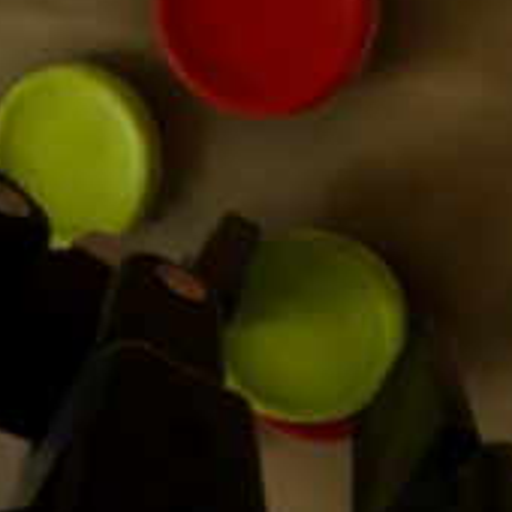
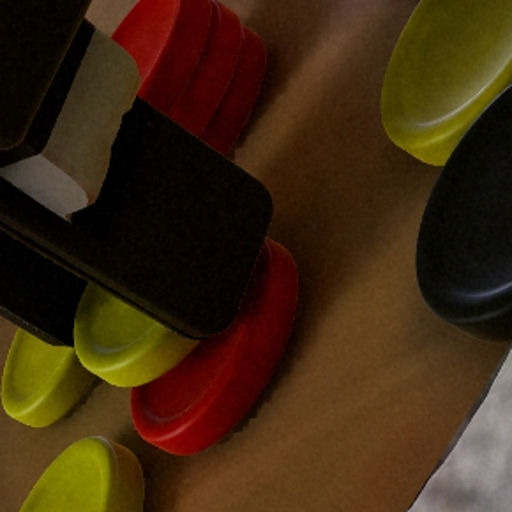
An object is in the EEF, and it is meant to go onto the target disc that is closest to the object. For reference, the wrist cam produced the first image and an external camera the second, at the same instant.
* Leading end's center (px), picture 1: (307, 322)
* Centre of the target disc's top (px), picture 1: (320, 363)
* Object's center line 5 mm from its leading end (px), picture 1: (306, 334)
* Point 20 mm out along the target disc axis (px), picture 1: (302, 418)
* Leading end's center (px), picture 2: (175, 287)
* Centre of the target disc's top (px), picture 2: (194, 332)
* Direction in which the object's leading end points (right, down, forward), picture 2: [0.73, 0.48, 0.48]
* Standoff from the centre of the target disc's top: 0.0025 m
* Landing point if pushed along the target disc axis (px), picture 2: (190, 295)
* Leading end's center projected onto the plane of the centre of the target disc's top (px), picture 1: (309, 317)

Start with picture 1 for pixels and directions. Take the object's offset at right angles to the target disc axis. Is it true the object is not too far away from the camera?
Yes

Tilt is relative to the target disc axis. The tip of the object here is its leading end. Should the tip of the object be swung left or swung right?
It should be swung right.

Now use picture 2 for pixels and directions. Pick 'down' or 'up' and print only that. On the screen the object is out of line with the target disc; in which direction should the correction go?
down

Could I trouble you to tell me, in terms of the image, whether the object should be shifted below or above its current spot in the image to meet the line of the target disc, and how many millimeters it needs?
Below, 4.1 mm

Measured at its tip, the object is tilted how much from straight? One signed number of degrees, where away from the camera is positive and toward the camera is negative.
+5°

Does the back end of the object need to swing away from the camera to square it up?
Yes
